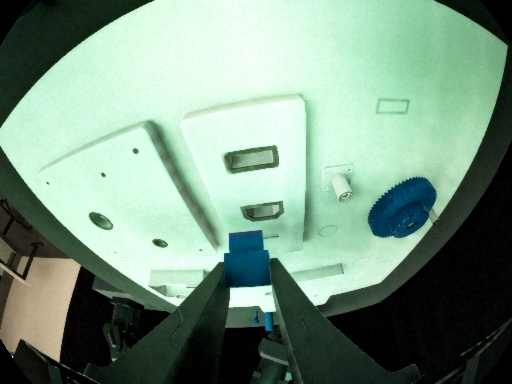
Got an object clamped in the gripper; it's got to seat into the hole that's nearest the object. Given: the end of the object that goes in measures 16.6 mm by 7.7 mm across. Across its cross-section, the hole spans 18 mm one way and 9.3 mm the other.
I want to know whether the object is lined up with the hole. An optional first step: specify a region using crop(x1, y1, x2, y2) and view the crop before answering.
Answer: crop(170, 180, 290, 300)
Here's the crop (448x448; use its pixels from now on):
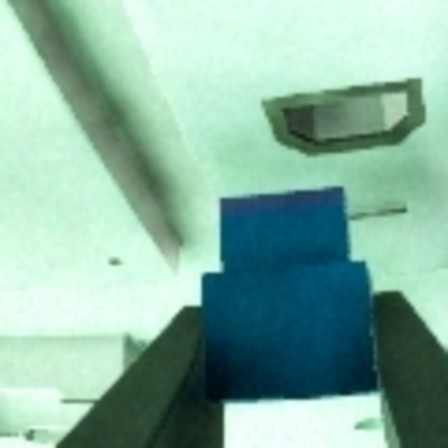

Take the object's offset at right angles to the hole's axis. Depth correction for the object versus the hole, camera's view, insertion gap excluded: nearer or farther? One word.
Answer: farther

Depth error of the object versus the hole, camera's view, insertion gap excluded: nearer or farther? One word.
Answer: nearer

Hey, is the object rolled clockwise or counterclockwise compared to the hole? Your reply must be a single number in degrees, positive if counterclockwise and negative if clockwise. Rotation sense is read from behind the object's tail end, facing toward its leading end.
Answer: 1

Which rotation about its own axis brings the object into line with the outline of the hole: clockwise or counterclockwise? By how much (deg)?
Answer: 1 degree clockwise

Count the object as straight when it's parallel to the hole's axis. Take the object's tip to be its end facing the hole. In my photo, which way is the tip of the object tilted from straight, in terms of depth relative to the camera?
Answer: Toward the camera

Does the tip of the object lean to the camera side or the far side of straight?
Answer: It leans to the camera side, by 16°.

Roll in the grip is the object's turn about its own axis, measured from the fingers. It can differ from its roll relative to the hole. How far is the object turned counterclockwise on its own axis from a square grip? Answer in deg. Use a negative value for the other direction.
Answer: 2

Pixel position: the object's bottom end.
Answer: (285, 200)

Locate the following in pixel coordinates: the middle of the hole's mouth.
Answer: (346, 121)

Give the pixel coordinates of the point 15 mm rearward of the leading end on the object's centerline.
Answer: (291, 309)

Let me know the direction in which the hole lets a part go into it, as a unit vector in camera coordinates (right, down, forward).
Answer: [-0.05, -0.71, 0.70]

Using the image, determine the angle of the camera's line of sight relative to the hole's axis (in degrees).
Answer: 51

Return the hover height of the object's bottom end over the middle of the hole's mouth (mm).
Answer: 16

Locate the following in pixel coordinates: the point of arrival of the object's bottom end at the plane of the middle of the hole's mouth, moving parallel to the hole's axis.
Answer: (283, 109)
